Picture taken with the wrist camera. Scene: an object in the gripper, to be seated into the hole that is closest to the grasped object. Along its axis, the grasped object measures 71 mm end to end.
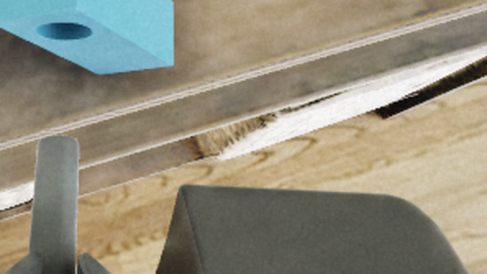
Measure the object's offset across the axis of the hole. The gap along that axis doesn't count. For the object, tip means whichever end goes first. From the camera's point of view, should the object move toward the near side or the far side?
Toward the near side.

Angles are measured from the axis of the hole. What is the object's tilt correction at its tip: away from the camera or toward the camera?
The tip needs 9.7° toward the camera.

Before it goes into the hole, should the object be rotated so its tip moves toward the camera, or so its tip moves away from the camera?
It should be rotated so its tip moves toward the camera.

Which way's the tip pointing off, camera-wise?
Away from the camera.
